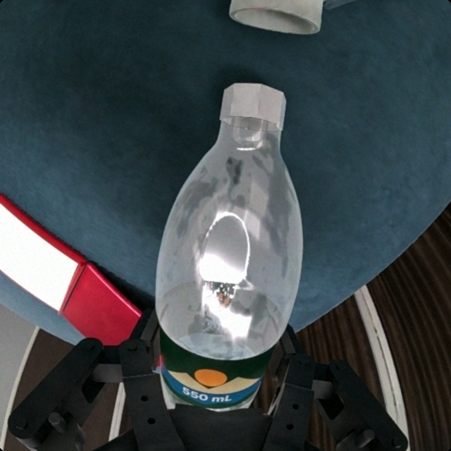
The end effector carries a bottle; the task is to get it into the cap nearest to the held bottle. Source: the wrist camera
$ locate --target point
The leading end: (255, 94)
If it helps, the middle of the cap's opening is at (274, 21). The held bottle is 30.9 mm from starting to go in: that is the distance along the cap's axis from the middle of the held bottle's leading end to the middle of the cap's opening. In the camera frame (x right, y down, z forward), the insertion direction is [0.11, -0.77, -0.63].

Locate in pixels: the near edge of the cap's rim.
(276, 11)
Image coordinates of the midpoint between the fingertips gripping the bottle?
(217, 323)
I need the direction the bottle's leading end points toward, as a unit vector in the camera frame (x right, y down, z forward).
[0.14, -0.95, -0.27]
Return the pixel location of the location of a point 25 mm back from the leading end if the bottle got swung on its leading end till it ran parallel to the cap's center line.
(247, 147)
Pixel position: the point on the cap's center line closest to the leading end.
(262, 97)
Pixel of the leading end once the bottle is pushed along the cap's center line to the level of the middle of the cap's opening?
(265, 27)
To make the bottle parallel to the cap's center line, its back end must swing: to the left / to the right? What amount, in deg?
1° left
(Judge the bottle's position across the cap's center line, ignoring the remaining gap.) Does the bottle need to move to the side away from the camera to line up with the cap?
No
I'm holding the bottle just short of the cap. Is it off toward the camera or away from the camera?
It's off away from the camera.
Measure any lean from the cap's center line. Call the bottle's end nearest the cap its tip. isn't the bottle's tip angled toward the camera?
no
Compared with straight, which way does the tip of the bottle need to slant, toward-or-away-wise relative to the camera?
Toward the camera
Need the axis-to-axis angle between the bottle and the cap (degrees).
23
